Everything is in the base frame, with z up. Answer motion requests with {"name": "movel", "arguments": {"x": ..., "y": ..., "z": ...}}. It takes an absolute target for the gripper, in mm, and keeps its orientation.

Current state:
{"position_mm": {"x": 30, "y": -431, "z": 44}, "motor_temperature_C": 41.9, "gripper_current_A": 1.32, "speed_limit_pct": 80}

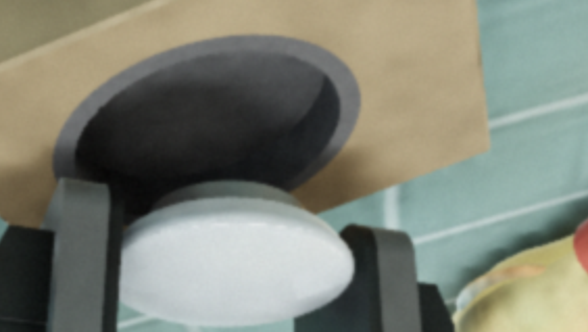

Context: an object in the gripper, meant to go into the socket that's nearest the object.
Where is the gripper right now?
{"x": 30, "y": -431, "z": 44}
